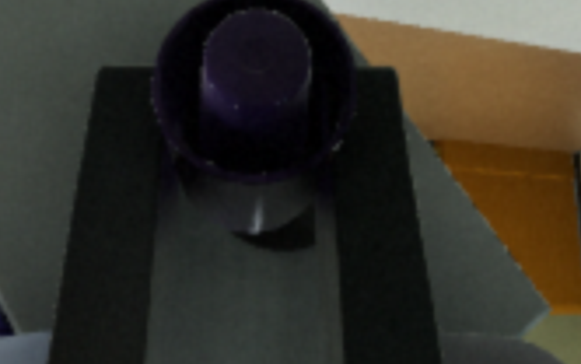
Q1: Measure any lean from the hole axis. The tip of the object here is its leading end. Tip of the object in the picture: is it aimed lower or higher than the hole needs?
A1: lower
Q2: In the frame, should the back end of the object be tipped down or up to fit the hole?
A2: down
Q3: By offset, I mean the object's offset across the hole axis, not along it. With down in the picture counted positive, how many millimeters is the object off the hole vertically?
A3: 2.6 mm
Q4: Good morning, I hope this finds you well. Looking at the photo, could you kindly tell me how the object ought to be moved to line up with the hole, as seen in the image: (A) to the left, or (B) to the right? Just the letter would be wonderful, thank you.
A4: B
